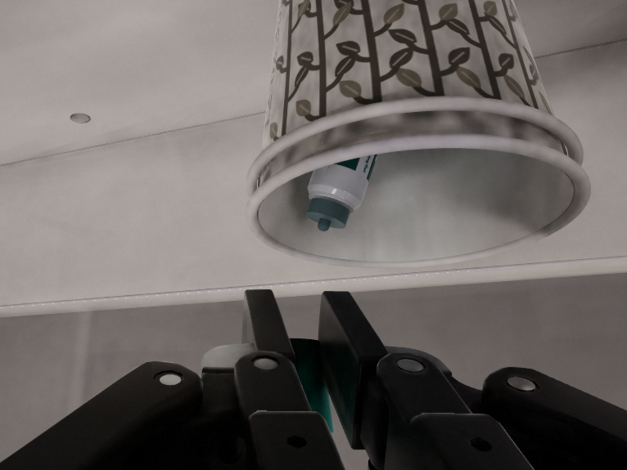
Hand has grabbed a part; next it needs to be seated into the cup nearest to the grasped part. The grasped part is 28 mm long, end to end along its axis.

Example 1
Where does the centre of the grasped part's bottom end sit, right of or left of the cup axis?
Left

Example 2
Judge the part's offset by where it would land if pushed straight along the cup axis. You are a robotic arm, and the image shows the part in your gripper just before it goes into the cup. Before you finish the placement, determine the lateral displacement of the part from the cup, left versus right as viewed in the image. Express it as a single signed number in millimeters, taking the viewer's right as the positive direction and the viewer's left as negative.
-31.3 mm

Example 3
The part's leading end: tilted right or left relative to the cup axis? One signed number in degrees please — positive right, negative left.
0

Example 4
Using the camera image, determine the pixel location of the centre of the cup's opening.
(405,220)

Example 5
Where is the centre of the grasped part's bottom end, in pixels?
(293,341)

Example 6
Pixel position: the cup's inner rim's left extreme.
(255,226)

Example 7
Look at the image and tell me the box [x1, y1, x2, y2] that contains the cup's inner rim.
[257, 149, 577, 266]

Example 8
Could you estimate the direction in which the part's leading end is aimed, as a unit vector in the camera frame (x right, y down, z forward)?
[0.03, -0.94, 0.33]

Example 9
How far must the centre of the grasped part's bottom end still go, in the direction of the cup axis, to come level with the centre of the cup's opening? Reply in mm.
35.1 mm

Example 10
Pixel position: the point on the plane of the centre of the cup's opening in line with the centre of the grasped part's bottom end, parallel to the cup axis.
(291,220)

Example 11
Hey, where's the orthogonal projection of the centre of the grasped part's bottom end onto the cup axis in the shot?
(416,345)

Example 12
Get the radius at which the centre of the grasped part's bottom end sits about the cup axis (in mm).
31.4 mm
